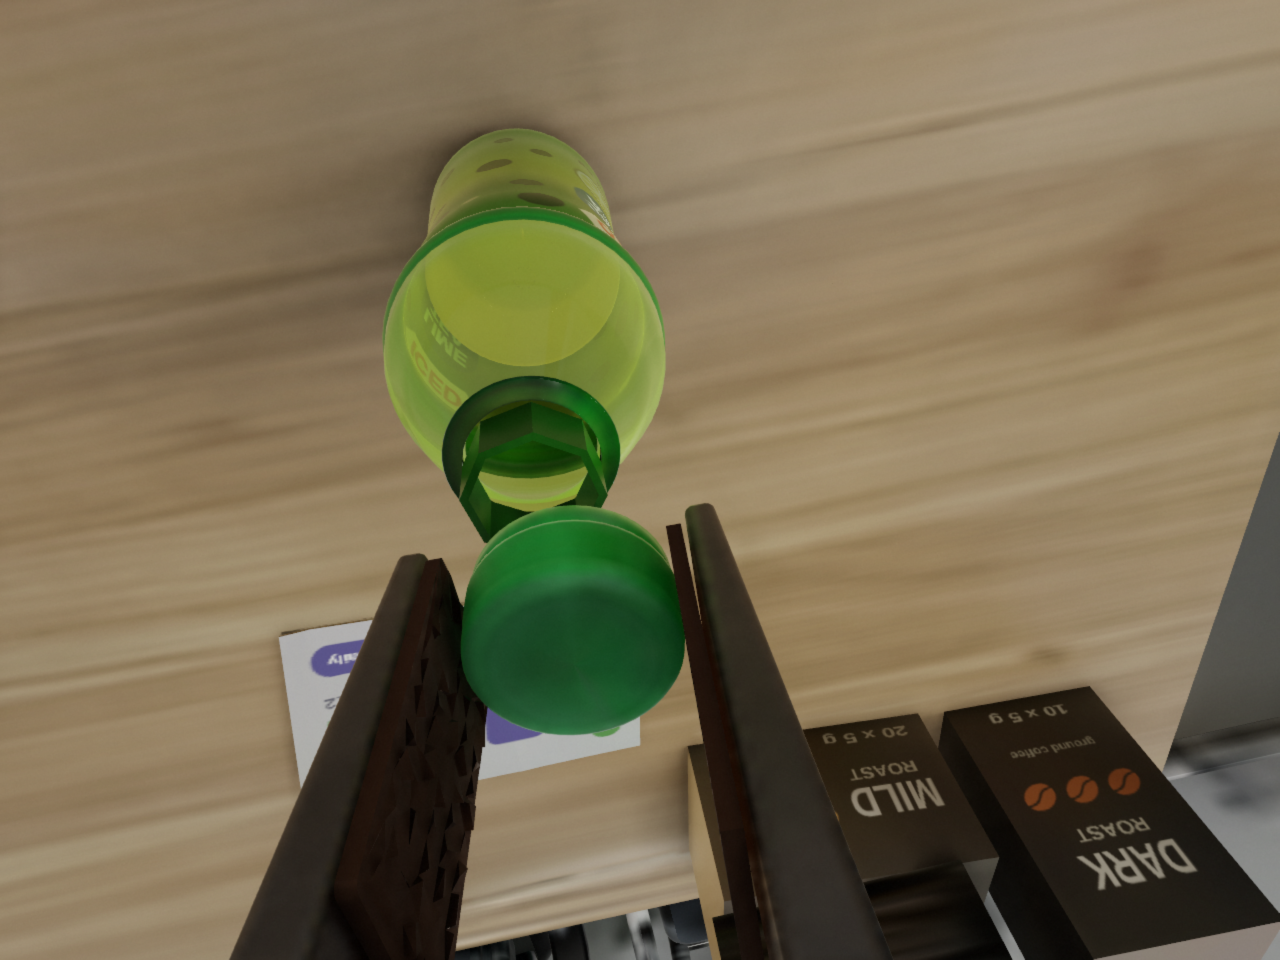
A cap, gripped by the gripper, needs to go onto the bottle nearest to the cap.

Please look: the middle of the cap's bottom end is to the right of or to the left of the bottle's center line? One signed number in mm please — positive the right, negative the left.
5
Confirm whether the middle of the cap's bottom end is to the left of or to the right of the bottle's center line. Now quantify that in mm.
5 mm right
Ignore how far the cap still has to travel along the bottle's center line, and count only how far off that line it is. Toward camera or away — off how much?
1 mm away from the camera.
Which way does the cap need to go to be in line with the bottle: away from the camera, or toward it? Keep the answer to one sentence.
It needs to go toward the camera.
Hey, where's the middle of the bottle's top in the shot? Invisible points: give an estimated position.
[534, 497]
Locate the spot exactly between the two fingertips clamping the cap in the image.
[574, 608]
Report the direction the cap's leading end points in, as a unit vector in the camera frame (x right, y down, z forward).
[-0.08, -0.52, 0.85]
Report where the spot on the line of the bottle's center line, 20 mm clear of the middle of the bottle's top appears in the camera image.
[537, 570]
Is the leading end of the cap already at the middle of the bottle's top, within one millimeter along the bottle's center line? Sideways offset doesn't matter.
No
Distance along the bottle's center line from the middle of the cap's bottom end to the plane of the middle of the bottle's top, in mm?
23 mm
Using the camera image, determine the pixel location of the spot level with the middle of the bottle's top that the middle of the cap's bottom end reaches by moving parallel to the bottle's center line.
[564, 502]
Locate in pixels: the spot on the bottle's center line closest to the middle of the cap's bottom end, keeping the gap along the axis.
[538, 584]
